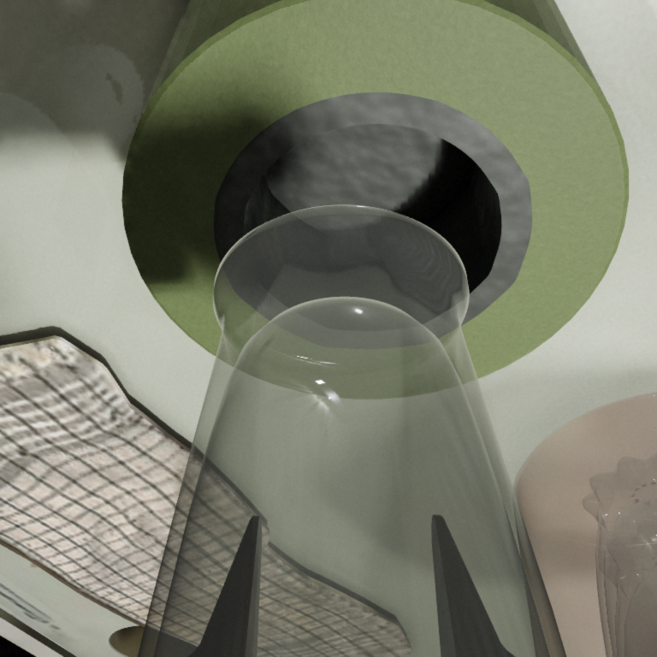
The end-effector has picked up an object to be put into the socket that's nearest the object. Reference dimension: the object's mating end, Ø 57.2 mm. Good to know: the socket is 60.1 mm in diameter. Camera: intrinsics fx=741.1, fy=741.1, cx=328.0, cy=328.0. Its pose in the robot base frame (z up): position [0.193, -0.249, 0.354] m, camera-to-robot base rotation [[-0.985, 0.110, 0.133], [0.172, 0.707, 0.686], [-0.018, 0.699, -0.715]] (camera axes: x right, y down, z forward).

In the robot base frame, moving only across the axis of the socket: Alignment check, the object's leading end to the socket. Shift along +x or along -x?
-x

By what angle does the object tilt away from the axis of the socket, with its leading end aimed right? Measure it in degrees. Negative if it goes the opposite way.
-1

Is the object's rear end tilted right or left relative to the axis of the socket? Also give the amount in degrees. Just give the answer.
1° right

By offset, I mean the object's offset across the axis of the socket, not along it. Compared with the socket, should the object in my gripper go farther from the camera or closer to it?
It should go closer to the camera.

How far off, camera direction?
5.4 mm too far from the camera.

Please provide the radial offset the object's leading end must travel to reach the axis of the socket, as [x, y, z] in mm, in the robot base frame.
[-8.0, -4.3, 0.0]

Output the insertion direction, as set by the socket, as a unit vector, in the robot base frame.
[0.00, 0.00, -1.00]

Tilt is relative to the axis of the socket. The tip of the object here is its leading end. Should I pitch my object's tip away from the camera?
Yes.

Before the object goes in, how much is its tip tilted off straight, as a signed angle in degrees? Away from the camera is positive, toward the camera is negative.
-8°
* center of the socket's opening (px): x=372, y=241
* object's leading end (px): x=340, y=291
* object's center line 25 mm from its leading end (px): x=342, y=383
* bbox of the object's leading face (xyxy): [218, 199, 463, 361]
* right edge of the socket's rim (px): x=502, y=238
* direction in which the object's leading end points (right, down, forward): [-0.01, -0.79, 0.61]

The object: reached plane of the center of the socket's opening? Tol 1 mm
no
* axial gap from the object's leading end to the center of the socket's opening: 11.4 mm
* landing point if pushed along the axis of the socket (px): x=341, y=259
